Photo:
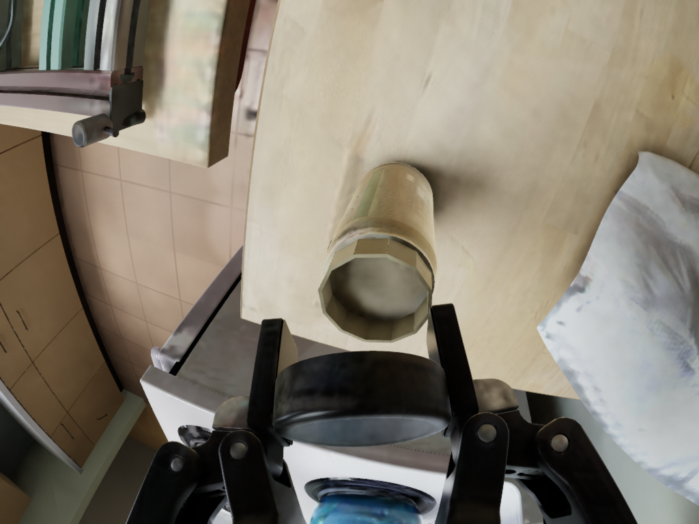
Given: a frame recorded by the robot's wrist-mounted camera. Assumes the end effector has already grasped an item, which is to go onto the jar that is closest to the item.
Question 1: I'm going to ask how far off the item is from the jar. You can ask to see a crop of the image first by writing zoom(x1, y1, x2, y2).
zoom(200, 220, 500, 520)
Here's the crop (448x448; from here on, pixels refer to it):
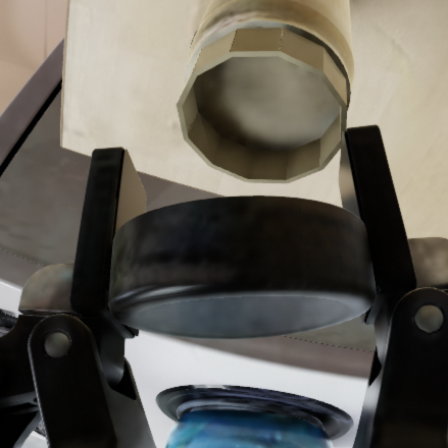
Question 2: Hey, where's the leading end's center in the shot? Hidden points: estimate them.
(240, 244)
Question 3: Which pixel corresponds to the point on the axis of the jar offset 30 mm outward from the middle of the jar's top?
(244, 216)
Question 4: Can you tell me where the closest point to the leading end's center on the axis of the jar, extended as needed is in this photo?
(238, 243)
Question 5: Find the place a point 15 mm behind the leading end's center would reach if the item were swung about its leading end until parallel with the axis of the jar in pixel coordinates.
(227, 310)
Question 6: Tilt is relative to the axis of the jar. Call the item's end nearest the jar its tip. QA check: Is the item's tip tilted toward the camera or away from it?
The tip is tilted 15° toward the camera.
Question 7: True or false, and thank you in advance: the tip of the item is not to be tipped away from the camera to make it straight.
False
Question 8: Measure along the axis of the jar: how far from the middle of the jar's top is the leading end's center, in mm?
37 mm
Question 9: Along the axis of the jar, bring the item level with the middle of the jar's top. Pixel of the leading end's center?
(262, 125)
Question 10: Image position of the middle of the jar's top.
(261, 124)
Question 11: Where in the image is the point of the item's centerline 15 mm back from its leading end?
(243, 319)
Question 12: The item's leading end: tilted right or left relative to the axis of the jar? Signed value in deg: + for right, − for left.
-12
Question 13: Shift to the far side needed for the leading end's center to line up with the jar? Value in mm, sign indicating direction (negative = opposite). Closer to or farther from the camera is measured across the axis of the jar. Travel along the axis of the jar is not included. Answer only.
0
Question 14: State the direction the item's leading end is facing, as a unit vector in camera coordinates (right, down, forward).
[-0.03, -0.75, 0.66]
